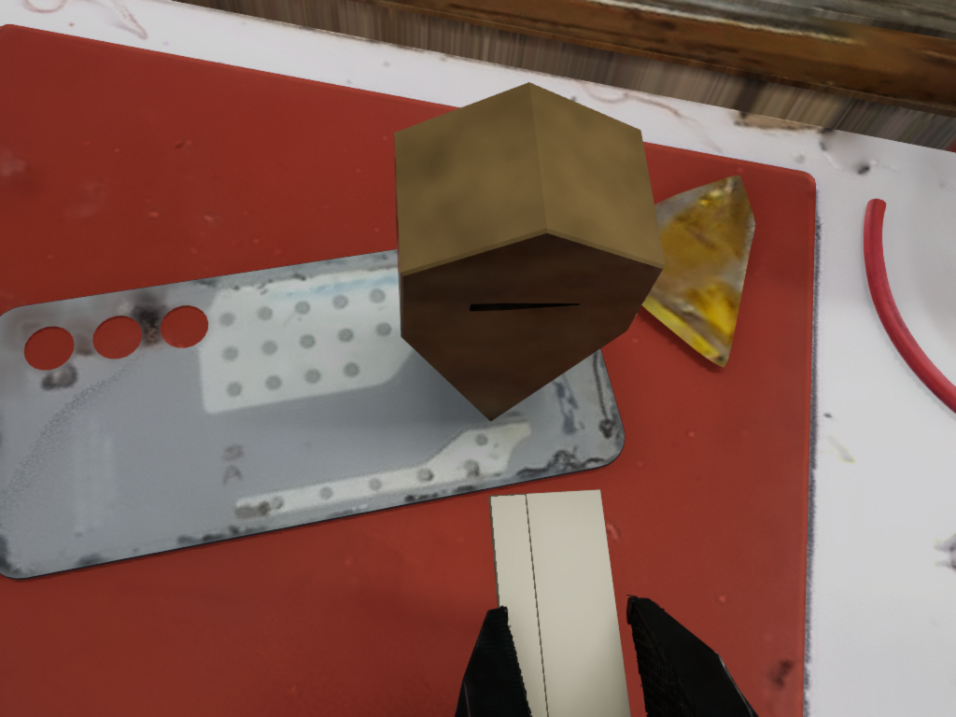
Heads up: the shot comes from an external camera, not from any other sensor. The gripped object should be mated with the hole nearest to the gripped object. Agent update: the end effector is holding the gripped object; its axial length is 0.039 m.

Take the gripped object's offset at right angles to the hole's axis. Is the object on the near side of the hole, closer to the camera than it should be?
Yes

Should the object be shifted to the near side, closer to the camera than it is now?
No
